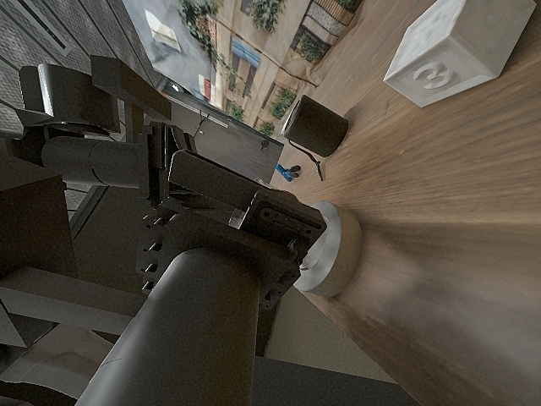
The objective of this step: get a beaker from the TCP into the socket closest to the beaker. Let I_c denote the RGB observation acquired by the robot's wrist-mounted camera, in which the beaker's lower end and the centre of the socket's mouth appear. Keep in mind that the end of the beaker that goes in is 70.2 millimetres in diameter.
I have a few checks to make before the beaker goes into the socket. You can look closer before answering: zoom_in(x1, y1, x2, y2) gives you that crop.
zoom_in(240, 170, 390, 320)
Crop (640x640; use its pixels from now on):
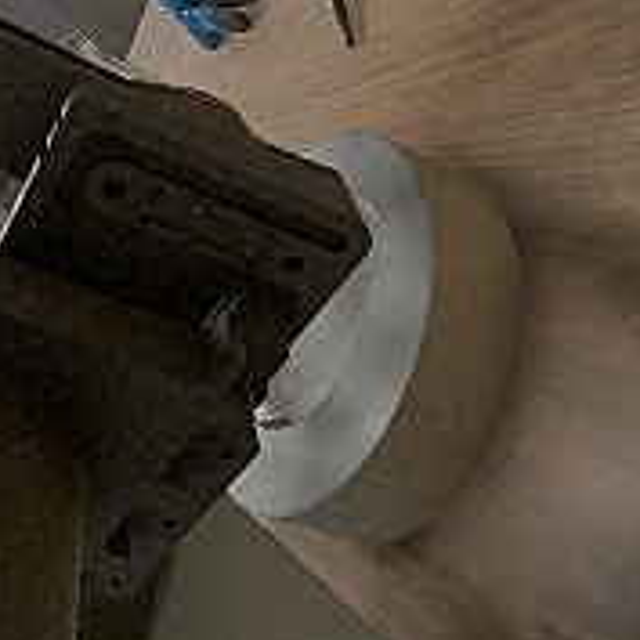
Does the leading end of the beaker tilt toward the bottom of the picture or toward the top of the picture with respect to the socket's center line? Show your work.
Leading end at [311, 308]
10 mm back along its center line: [280, 290]
If it were straight, that would be at [281, 296]
The difference has a component of 5.1 px toward the top of the picture
At about 3.6 px/mm, that's 5.1 / 3.6 = 1.4 mm
Its back end leans asin(1.4 / 10) = 8° that way, so its leading end points toward the bottom of the picture
So: Down
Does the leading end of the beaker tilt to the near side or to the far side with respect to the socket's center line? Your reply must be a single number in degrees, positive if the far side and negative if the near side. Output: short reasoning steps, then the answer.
If it were straight, the beaker would be seen about 60° from end-on
It's seen about 70° from end-on
Its back end leans 70 - 60 = 10° to the far side, so its leading end points to the near side
So: -10
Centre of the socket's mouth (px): [292, 305]
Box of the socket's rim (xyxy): [232, 195, 369, 429]
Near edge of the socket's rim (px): [359, 332]
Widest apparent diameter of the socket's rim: 242 px
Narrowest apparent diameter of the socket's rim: 123 px
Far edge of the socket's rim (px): [244, 287]
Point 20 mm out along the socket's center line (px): [237, 284]
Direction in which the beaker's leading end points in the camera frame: [0.87, 0.49, 0.01]
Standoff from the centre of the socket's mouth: 7.4 mm
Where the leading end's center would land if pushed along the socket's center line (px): [333, 316]
